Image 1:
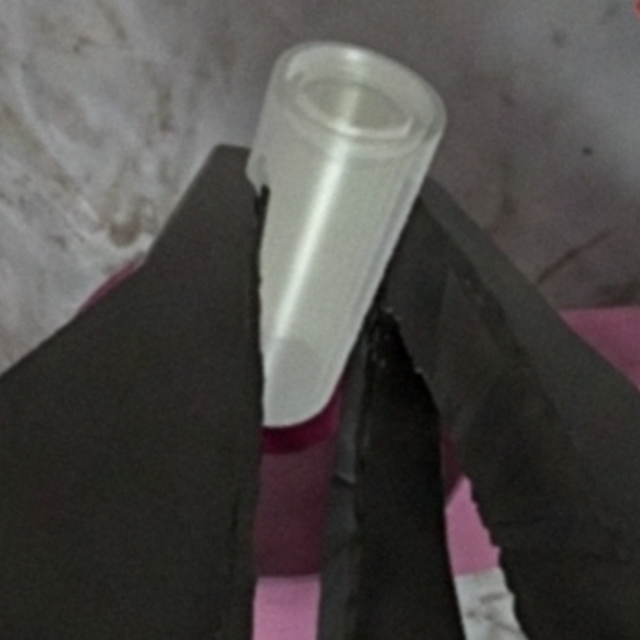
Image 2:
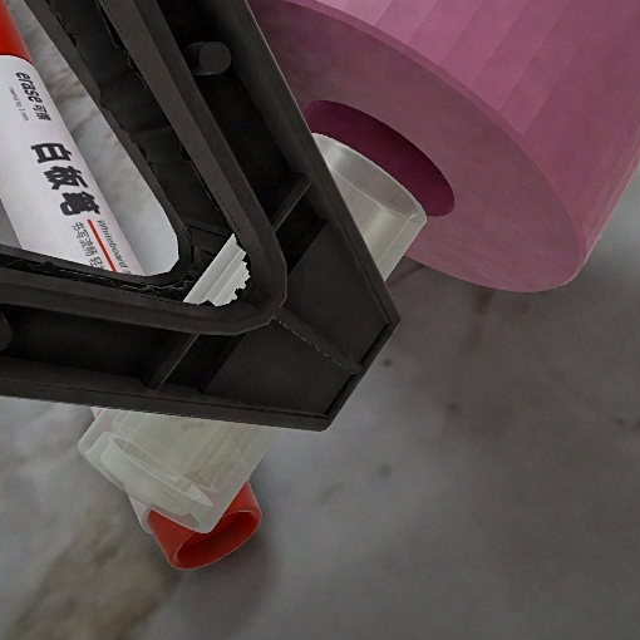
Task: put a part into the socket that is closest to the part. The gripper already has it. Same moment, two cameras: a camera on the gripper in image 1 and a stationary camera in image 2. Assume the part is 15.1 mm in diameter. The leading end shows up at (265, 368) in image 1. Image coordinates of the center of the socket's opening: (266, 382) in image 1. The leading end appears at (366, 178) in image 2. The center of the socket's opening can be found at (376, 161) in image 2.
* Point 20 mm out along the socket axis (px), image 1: (285, 253)
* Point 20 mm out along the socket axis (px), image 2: (266, 321)
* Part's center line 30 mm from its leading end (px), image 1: (339, 150)
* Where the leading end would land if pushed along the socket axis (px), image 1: (263, 381)

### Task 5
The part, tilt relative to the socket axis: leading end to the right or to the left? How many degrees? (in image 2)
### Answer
Right, 1°
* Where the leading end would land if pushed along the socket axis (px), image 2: (378, 161)
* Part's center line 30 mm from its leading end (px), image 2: (184, 429)
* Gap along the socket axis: 0.002 m

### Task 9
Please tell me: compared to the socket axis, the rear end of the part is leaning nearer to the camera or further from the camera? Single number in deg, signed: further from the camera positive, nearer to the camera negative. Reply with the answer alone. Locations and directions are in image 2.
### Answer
7

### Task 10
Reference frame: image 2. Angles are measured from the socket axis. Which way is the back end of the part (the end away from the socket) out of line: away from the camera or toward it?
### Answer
Away from the camera

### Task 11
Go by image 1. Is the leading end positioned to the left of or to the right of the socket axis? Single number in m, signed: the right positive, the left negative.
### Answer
0.000

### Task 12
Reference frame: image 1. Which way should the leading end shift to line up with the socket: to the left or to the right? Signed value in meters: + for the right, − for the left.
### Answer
0.000
